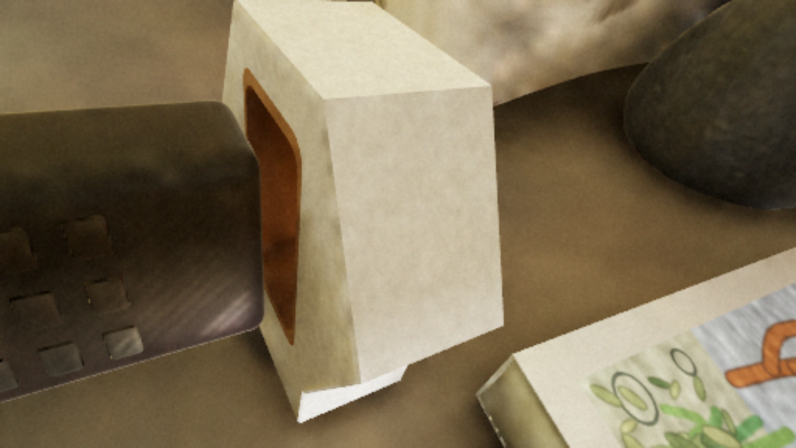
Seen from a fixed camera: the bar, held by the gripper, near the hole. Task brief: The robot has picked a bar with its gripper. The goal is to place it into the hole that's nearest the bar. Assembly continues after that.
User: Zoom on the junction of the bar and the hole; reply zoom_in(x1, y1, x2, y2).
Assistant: zoom_in(0, 0, 420, 420)
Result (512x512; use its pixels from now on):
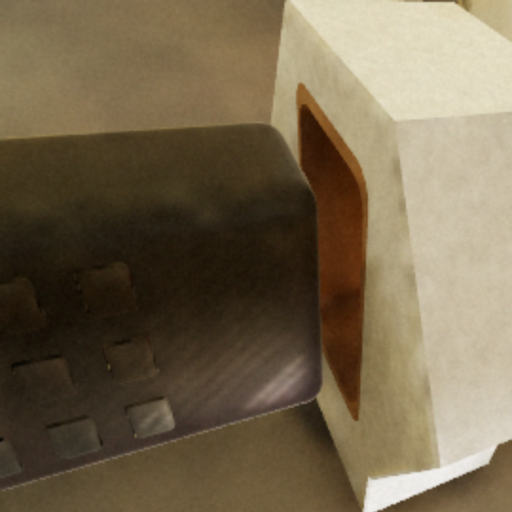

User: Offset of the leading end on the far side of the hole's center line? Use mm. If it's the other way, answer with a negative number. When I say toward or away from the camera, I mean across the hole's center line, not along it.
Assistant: 0

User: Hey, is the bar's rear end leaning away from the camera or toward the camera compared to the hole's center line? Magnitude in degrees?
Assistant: Away, 1°

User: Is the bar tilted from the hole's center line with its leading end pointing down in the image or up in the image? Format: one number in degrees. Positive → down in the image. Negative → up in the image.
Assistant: 1

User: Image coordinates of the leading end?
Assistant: [305, 267]

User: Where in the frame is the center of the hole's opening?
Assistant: [328, 264]

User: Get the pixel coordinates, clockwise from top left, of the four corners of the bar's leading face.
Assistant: [281, 119], [322, 195], [327, 398], [294, 313]

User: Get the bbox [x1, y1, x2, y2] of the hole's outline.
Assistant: [298, 93, 364, 415]

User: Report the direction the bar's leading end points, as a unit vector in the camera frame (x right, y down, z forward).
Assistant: [0.87, -0.19, 0.46]

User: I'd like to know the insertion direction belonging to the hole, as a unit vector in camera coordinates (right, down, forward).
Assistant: [0.85, -0.20, 0.48]

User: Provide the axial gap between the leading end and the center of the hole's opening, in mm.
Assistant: 4 mm

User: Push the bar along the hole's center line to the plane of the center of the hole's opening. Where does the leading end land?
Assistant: [328, 262]

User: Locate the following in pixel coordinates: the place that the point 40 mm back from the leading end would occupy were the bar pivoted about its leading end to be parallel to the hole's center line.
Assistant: [23, 322]
